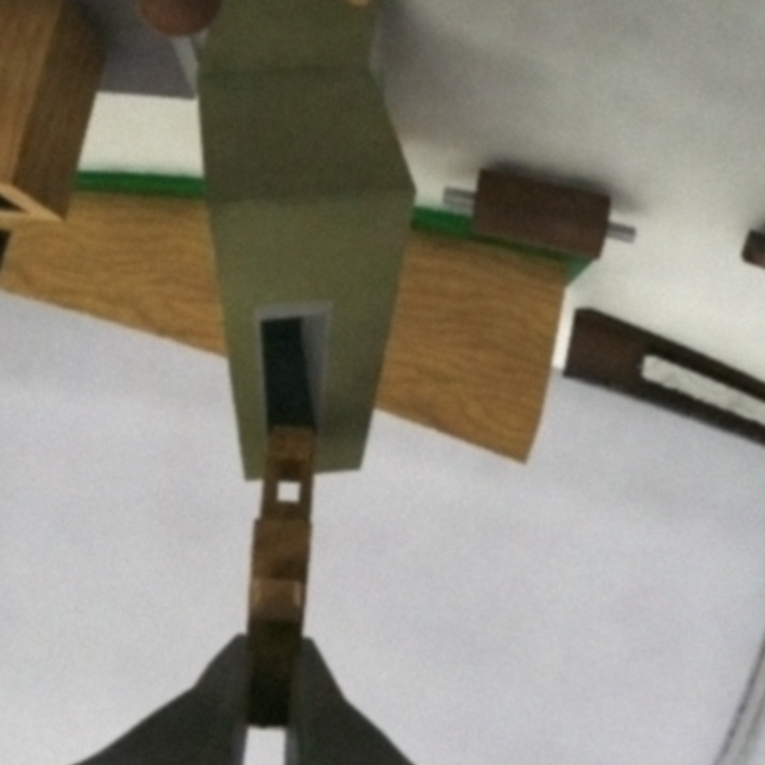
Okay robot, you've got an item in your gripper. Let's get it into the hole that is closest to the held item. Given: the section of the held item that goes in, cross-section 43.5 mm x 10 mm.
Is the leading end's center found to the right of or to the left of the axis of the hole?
left
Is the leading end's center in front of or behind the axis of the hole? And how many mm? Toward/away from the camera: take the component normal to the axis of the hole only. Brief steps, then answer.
Leading end at (292, 437), hole at (292, 387)
Gap along the axis ≈ 2.2 mm
Pushed straight in, it lands at (291, 428)
Its miss has a component of 41.0 px away from the viewer
Scale that way ≈ 2.44 px/mm
Offset = 41.0 / 2.44 = 16.8 mm
Answer: 16.8 mm behind
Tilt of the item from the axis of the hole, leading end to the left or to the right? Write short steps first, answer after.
Leading end at (292, 437)
50 mm back along its center line: (272, 673)
If it were straight, that would be at (322, 671)
The difference has a component of 50.4 px to the left
At about 5.23 px/mm, that's 50.4 / 5.23 = 9.6 mm
Its rear end leans asin(9.6 / 50) = 11° that way, so its leading end points to the right
Answer: right
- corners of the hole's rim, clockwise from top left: (260, 320), (325, 314), (317, 437), (267, 442)
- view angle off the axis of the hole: 58°
